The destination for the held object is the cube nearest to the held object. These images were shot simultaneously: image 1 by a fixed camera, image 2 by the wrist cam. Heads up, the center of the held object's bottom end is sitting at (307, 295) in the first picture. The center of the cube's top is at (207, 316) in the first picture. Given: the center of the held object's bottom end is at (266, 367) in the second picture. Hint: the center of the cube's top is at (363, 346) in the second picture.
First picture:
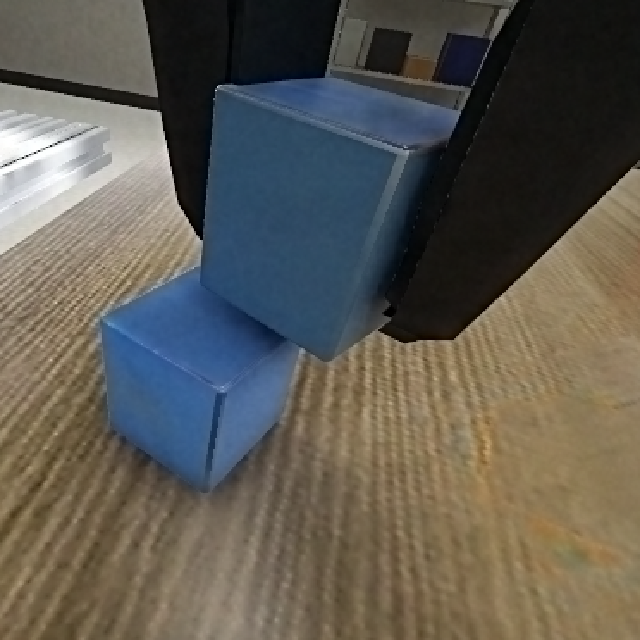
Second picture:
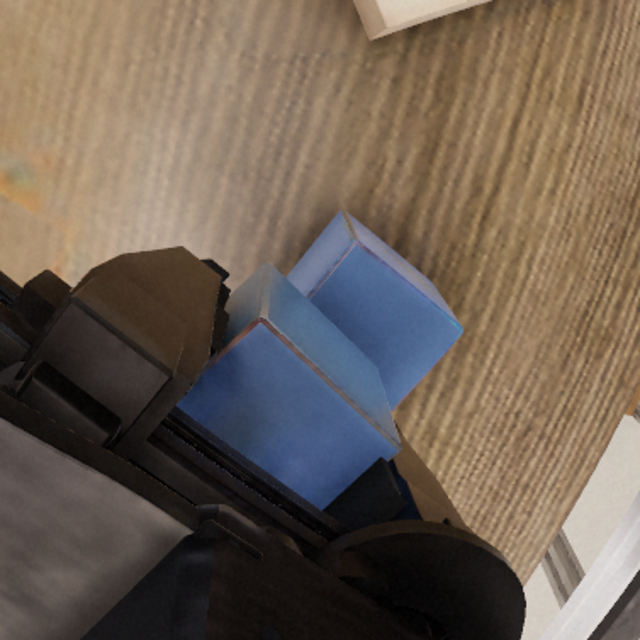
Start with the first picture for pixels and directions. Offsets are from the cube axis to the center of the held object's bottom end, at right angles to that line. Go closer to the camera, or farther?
Closer.
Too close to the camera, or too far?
Too far.
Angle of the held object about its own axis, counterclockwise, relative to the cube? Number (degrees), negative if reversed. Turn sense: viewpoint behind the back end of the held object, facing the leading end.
-7
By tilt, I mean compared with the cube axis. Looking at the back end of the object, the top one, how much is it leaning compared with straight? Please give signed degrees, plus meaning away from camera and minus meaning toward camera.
-2°
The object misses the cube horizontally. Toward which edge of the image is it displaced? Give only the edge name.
right
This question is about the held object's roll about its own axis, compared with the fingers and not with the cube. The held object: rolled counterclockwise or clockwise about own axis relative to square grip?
Clockwise
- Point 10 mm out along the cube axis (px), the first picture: (213, 265)
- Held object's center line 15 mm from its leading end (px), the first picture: (332, 213)
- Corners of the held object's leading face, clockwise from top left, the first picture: (196, 284), (291, 244), (413, 305), (330, 368)
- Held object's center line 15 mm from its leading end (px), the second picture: (263, 403)
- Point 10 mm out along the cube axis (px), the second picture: (369, 368)
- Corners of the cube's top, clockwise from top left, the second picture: (354, 237), (470, 331), (368, 440), (252, 360)
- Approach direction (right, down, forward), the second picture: [0.06, -0.39, 0.92]
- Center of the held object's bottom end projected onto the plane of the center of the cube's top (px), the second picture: (267, 355)
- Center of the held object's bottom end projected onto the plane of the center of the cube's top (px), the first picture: (300, 318)
